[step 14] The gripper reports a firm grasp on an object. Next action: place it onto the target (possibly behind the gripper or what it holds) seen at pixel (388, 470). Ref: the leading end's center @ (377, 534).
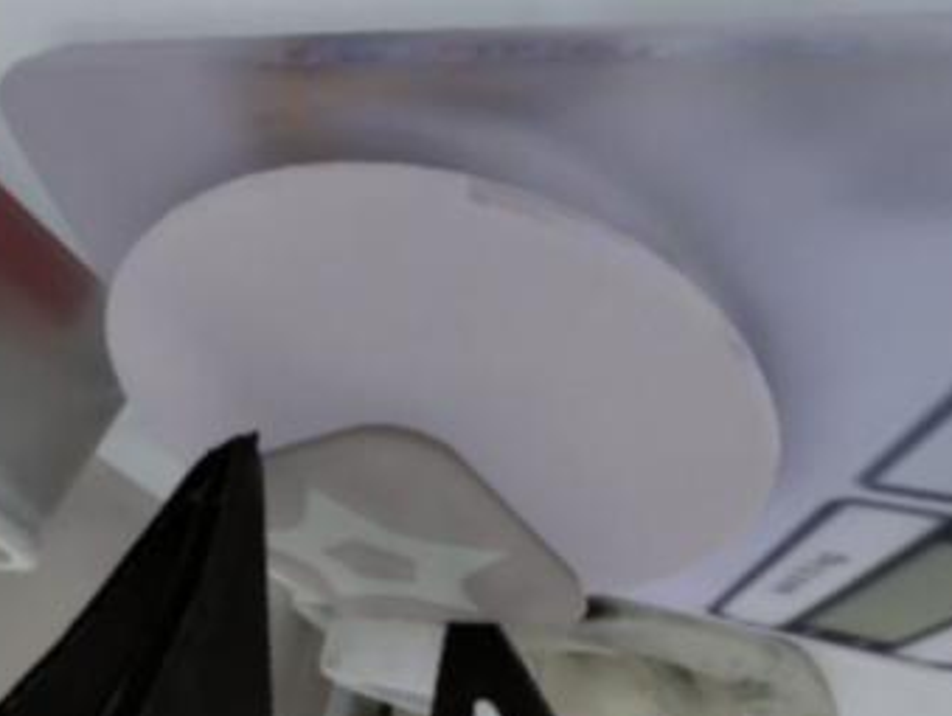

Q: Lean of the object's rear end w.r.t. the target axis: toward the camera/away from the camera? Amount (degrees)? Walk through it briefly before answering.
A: If it were straight, the object would be seen about 68° from end-on
It's seen about 69° from end-on
Its rear end leans 69 - 68 = 1° away from the camera, so its leading end points toward the camera
=> Away, 1 deg

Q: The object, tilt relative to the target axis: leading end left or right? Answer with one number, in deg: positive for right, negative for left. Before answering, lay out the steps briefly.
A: Leading end at (377, 534)
10 mm back along its center line: (368, 578)
If it were straight, that would be at (366, 577)
The difference has a component of 2.3 px right
At about 4.52 px/mm, that's 2.3 / 4.52 = 0.5 mm
Its rear end leans asin(0.5 / 10) = 3° that way, so its leading end points left
=> -3

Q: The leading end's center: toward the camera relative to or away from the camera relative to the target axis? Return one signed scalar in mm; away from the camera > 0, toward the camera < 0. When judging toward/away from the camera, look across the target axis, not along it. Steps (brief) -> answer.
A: Leading end at (377, 534), target at (388, 470)
Gap along the axis ≈ 4.3 mm
Pushed straight on, it lands at (382, 518)
Its miss has a component of 46.5 px away from the camera
Scale that way ≈ 2.04 px/mm
Offset = 46.5 / 2.04 = 22.8 mm
=> 22.8

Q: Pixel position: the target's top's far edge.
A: (362, 570)

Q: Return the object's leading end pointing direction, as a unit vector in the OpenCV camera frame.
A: [0.22, -0.71, 0.67]
